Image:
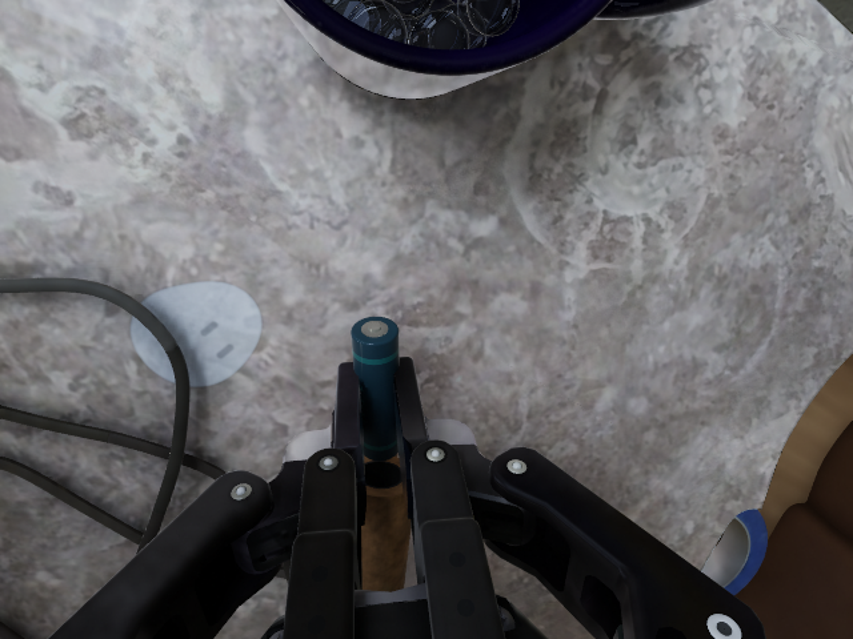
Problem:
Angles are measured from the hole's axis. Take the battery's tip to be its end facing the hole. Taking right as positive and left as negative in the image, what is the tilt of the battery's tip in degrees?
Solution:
6°
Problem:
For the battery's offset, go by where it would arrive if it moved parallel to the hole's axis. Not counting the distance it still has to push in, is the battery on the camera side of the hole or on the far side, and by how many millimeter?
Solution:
On the far side, 4.0 mm.
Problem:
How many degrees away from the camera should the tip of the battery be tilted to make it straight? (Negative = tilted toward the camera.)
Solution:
-18°
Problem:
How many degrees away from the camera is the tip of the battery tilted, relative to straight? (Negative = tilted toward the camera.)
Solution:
18°
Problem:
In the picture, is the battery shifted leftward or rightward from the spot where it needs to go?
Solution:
It's shifted leftward.
